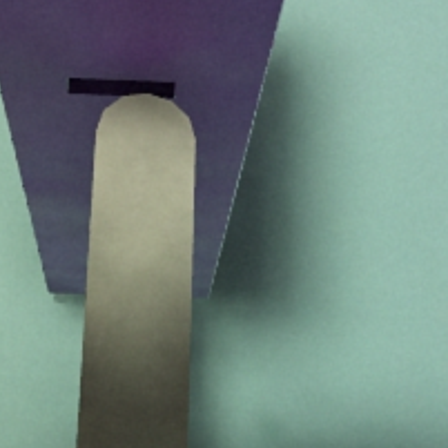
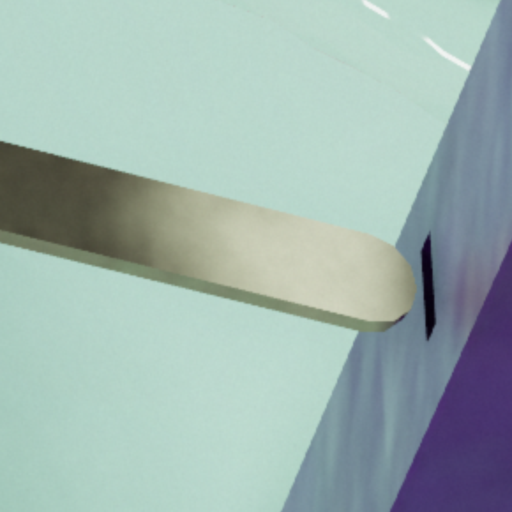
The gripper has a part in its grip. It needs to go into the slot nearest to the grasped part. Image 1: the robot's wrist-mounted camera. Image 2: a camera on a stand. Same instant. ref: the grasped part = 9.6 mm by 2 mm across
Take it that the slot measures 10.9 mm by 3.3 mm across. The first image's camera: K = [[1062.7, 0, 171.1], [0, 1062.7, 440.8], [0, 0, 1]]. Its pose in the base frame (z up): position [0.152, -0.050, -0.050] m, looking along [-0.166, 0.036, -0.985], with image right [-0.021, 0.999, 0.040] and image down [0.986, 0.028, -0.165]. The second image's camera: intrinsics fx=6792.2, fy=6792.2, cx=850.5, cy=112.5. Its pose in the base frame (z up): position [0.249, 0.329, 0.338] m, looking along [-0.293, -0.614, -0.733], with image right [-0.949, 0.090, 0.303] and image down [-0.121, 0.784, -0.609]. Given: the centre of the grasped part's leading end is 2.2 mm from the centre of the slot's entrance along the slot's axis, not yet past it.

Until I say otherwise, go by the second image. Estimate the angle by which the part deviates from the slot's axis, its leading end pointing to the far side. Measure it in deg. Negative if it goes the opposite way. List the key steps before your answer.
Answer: If it were straight, the part would be seen about 76° from end-on
It's seen about 69° from end-on
Its tail end leans 76 - 69 = 7° to the near side, so its leading end points to the far side
Answer: 7
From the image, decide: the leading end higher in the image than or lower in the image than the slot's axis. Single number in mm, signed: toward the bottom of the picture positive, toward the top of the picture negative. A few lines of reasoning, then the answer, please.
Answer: Leading end at (412, 294), slot at (428, 287)
Gap along the axis ≈ 2.2 mm
Pushed straight in, it lands at (435, 297)
Its miss has a component of 9.3 px toward the bottom of the picture
Scale that way ≈ 10.71 px/mm
Offset = 9.3 / 10.71 = 0.9 mm
Answer: 0.9
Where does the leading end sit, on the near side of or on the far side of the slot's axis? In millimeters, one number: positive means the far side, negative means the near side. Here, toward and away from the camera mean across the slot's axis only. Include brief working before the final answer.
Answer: The second image: leading end at (412, 294), slot at (428, 287)
The first image: leading end at (146, 99), slot at (120, 88)
Let g be the gap along the axis, d the offset away from the second image's camera, and s the offset downward in the second image
s ≈ 0.9 mm
In the second image it looks 1.4 mm out along the axis: 0.97 g + 0.24 d = 1.4
In the first image it looks 2.6 mm across the axis (right is positive): -0.6 d + 0.8 s = 2.6
Solving: g = 2.2 mm, d = -3.1 mm
Answer: -3.1
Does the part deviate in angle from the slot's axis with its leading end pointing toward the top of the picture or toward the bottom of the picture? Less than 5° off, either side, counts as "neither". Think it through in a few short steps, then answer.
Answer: Leading end at (412, 294)
30 mm back along its center line: (114, 220)
If it were straight, that would be at (96, 257)
The difference has a component of 39.3 px toward the top of the picture
At about 10.92 px/mm, that's 39.3 / 10.92 = 3.6 mm
Its tail end leans asin(3.6 / 30) = 7° that way, so its leading end points toward the bottom of the picture
Answer: Down
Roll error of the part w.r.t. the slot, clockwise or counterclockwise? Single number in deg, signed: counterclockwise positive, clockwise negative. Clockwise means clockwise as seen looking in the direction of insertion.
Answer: -5
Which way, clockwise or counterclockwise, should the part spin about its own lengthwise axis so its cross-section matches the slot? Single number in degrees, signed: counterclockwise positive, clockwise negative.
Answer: 5
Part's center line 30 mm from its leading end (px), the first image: (134, 379)
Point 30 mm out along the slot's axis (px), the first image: (111, 378)
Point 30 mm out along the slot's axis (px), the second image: (114, 250)
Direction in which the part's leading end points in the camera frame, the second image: [0.88, 0.24, 0.41]
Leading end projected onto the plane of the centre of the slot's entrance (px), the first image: (147, 79)
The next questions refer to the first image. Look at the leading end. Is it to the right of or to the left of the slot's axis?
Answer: Right
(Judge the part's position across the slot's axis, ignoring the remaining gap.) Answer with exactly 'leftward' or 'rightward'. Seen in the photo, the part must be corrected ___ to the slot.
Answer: leftward
